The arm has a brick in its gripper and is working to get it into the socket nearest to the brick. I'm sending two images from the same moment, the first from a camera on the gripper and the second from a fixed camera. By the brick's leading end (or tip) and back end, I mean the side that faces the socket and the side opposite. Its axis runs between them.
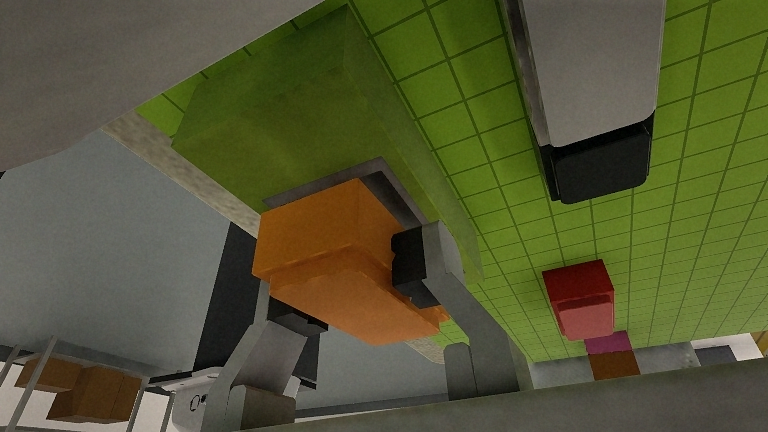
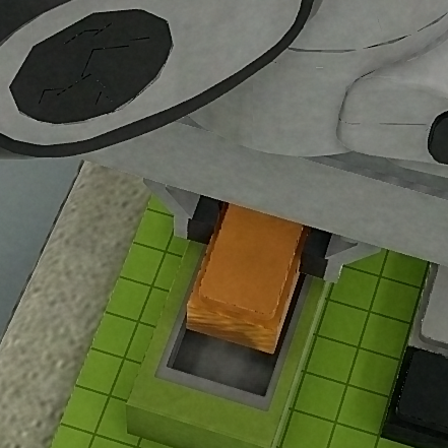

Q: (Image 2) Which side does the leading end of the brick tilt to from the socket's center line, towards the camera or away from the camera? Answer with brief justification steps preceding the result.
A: If it were straight, the brick would be seen about 30° from end-on
It's seen about 28° from end-on
Its back end leans 30 - 28 = 2° towards the camera, so its leading end points away from the camera
So: Away
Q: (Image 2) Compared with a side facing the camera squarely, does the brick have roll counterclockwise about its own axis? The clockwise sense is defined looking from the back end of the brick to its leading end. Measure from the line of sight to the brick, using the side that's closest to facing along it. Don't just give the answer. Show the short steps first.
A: Across its leading end, its midline runs from [213, 252] to [298, 276]
Square to the camera, that would run from [211, 259] to [300, 269]
So it's rolled about 11° clockwise
So: No
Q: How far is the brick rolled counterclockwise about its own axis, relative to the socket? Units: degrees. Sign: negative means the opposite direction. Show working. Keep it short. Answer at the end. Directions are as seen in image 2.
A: Across its leading end, its midline runs from [213, 252] to [298, 276]
Matched to the socket, that would run from [213, 251] to [298, 277]
So it's rolled about 1° counterclockwise
So: 1
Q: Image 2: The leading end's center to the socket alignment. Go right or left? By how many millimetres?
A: Left, 2.7 mm
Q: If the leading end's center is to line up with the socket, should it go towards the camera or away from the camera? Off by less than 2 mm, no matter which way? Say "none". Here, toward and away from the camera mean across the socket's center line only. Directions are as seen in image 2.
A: Towards
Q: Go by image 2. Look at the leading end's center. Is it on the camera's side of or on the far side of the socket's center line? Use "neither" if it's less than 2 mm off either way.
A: Far side
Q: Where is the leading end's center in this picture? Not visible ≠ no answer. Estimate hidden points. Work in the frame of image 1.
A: [365, 246]
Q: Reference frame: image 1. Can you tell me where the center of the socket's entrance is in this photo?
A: [379, 242]
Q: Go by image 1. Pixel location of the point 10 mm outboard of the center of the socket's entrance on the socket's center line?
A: [379, 266]
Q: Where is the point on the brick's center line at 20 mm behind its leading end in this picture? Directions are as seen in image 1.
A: [366, 304]
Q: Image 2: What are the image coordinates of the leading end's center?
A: [255, 264]
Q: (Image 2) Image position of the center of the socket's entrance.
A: [244, 299]
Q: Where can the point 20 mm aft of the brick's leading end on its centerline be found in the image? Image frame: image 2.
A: [259, 237]
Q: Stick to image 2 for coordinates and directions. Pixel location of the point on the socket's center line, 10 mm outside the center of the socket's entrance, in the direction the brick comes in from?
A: [245, 286]
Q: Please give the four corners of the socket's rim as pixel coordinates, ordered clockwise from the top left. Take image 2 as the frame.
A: [225, 209], [319, 236], [264, 397], [165, 366]
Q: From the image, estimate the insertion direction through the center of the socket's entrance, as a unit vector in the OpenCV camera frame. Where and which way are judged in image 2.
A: [-0.03, 0.46, 0.89]
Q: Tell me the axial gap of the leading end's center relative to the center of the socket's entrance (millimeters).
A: 7.6 mm
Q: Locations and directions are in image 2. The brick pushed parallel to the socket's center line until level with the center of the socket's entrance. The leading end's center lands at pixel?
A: [254, 274]
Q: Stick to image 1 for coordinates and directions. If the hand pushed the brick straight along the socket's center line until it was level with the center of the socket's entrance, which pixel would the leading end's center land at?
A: [365, 227]
